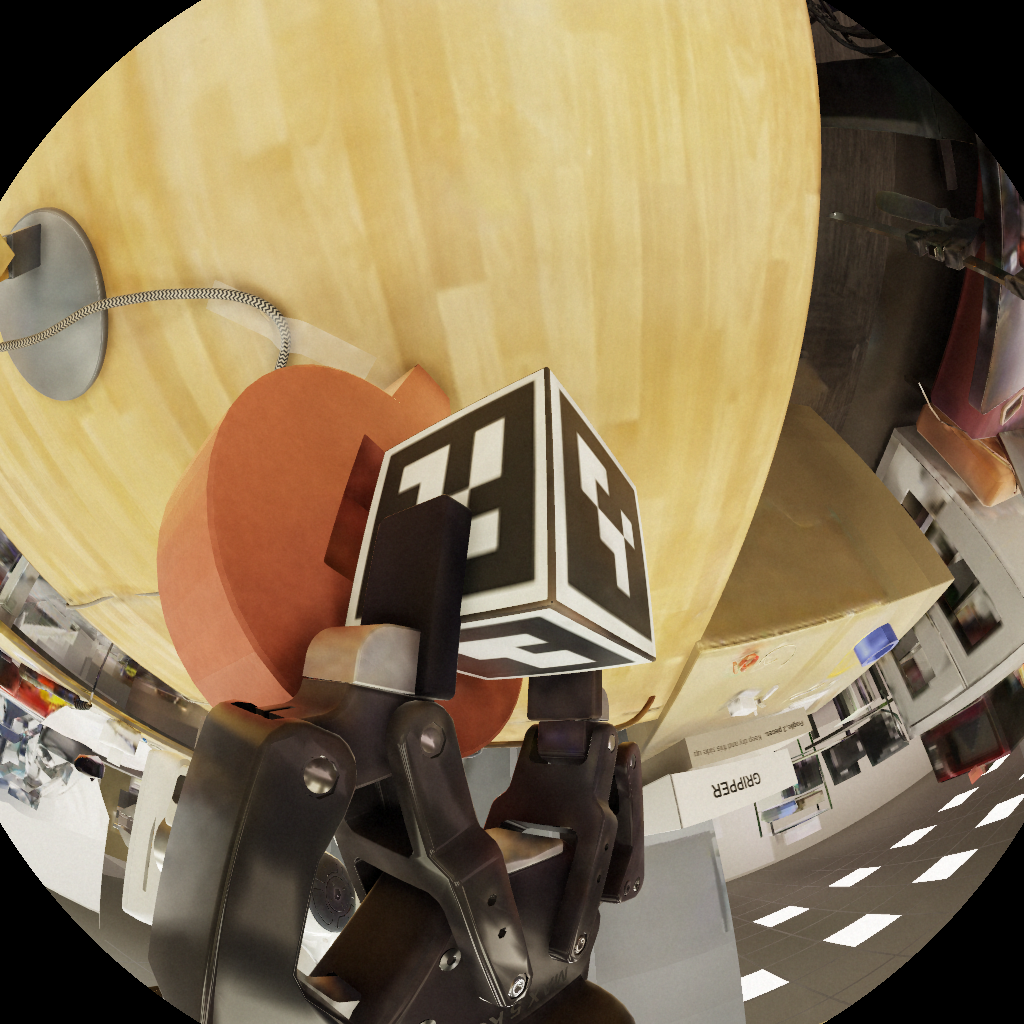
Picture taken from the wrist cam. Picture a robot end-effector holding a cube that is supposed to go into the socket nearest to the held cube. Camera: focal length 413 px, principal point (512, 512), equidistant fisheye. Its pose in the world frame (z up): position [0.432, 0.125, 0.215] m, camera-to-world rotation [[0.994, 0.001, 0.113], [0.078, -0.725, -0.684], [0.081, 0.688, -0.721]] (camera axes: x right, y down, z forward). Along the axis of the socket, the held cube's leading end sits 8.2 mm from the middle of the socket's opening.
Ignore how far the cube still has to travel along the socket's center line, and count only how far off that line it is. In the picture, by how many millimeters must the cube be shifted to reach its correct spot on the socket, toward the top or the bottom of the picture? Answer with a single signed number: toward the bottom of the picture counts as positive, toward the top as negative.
-12.9 mm
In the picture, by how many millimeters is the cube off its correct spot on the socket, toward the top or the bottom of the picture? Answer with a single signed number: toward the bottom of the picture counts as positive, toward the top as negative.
+12.9 mm
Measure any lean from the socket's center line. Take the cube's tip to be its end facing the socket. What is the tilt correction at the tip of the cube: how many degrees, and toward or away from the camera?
11° toward the camera
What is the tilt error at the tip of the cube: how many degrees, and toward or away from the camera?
11° away from the camera
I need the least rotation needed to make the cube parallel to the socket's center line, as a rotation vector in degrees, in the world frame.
[-8, 11, -1]
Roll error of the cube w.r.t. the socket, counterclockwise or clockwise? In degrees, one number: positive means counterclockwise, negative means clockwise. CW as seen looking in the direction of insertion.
8
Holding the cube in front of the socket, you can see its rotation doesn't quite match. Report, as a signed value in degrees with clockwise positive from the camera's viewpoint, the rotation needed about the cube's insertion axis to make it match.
+8 degrees
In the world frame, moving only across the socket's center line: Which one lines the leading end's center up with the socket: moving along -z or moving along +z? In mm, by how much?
-z, 15.5 mm
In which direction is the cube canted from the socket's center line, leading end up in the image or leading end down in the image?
up
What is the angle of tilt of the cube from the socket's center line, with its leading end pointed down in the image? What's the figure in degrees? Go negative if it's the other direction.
-8
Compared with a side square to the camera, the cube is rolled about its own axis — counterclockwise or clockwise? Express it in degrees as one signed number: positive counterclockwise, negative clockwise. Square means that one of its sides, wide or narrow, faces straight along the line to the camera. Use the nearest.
-32
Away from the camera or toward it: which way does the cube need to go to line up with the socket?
away
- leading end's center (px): (435, 572)
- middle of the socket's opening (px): (411, 539)
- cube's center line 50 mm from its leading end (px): (586, 530)
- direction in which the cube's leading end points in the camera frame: [-0.82, 0.28, 0.50]
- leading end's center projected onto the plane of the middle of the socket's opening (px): (415, 582)
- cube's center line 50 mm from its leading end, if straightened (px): (582, 497)
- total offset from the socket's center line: 16.0 mm
